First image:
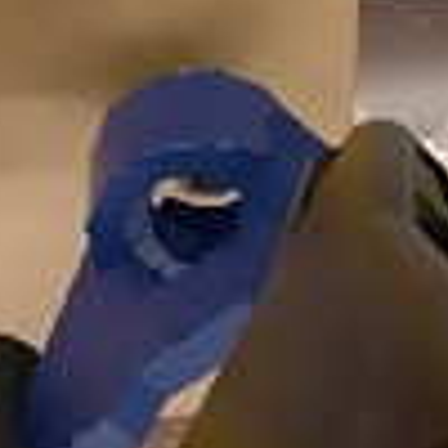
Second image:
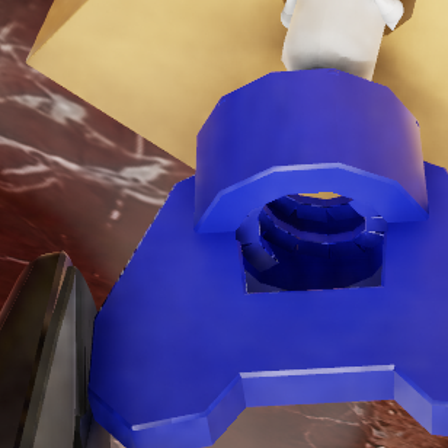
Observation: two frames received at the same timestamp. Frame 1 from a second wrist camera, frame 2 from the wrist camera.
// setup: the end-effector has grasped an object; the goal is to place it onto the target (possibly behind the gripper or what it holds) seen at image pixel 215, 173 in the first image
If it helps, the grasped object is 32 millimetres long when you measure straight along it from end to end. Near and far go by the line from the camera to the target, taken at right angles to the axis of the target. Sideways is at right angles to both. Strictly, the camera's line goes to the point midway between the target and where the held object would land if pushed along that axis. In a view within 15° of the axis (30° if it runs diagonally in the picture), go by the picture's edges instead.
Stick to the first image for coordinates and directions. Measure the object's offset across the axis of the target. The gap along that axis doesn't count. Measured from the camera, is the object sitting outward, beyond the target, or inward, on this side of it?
Inward

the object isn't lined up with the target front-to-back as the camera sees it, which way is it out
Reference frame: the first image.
forward, toward the camera

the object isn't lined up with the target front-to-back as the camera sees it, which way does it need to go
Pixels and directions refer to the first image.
back, away from the camera

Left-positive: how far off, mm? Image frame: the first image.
0.9 mm

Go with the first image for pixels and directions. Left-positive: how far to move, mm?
-0.9 mm

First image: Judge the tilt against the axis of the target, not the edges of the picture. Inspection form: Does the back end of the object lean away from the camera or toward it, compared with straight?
The back end leans 7° away from the camera.

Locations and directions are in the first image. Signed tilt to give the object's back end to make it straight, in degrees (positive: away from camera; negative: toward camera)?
-7°

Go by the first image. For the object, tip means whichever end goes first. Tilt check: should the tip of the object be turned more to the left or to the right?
left

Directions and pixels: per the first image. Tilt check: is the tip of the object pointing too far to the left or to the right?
right
